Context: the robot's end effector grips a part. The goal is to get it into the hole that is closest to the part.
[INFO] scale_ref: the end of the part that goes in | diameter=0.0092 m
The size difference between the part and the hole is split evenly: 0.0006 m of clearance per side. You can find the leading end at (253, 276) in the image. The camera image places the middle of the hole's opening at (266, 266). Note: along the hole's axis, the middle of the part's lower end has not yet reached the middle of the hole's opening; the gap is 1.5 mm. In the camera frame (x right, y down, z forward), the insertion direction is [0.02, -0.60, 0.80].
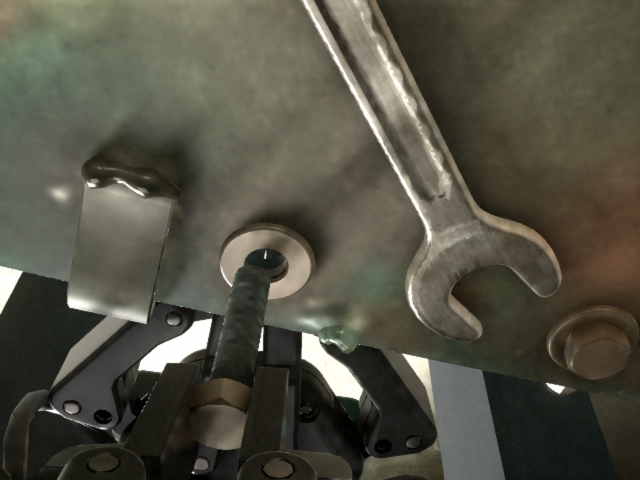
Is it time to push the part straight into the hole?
No. Swing the part's back end 2.8 deg right, pivoting on its leading end. Move the part 2.9 mm right and 2.7 mm toward the camera. Then slide it straight in.
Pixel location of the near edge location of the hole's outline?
(268, 248)
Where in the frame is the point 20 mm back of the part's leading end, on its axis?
(241, 333)
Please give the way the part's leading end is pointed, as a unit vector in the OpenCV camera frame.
[0.07, -0.61, 0.79]
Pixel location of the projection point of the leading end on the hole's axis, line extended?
(265, 269)
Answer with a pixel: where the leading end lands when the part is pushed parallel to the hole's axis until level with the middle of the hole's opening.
(253, 273)
